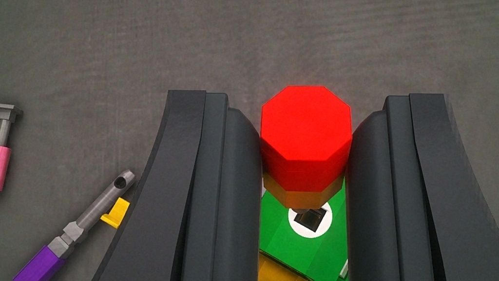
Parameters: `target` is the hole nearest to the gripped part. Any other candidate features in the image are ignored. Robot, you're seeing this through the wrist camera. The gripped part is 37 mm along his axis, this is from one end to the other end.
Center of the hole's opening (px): (310, 215)
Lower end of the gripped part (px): (300, 207)
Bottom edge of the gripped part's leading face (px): (300, 216)
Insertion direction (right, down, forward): [0.08, 0.24, 0.97]
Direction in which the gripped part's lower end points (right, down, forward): [0.05, 0.52, 0.85]

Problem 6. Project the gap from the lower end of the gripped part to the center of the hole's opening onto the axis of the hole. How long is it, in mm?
Can't tell exactly from nearly end-on: probably 28 to 45 mm. A side view would help.
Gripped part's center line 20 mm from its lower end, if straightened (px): (301, 194)
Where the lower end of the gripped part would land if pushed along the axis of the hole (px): (298, 221)

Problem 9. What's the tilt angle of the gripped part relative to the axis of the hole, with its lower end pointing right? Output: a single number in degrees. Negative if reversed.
-1

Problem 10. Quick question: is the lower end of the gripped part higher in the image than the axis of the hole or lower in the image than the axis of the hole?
Lower

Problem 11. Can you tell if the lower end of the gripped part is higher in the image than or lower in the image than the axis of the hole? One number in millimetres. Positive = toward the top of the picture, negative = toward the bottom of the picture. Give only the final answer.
-1.7

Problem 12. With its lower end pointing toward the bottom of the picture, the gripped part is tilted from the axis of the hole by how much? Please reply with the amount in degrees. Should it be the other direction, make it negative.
17

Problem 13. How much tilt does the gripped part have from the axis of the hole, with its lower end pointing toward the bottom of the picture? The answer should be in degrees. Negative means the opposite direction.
17
